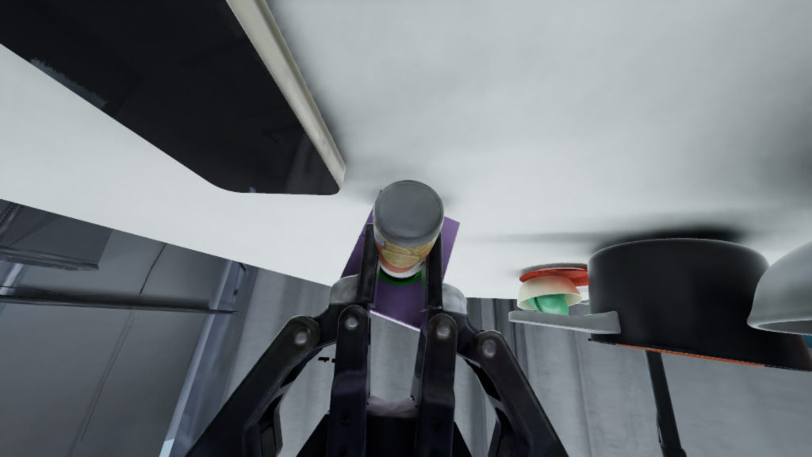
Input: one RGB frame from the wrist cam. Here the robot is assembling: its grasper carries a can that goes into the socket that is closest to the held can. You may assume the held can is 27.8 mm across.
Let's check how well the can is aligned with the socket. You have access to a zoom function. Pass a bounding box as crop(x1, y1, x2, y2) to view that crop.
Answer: crop(320, 170, 460, 310)
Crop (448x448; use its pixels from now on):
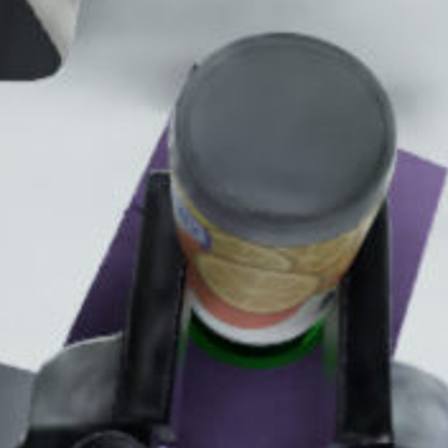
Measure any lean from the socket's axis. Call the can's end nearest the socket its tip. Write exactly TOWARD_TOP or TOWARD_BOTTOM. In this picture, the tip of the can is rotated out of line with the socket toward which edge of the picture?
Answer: TOWARD_BOTTOM
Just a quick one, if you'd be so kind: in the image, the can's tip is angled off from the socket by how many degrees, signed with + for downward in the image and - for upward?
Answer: +6°
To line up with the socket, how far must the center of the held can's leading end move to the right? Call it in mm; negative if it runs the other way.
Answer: 0.7
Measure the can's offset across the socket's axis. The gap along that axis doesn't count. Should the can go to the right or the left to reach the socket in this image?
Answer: The right
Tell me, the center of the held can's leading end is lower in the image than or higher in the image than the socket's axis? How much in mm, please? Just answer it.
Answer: lower, 0.1 mm
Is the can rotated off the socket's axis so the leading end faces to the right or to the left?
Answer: right
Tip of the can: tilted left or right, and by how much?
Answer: Right by 6°
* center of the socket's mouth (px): (257, 278)
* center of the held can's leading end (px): (259, 270)
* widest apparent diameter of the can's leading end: 155 px
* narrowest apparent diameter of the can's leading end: 145 px
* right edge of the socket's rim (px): (333, 281)
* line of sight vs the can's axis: 20 degrees
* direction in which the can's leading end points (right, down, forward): [-0.08, 0.44, 0.90]
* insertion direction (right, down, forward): [-0.19, 0.34, 0.92]
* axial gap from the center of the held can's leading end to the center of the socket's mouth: 6.4 mm
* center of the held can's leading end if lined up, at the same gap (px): (263, 270)
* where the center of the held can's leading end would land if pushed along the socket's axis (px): (253, 278)
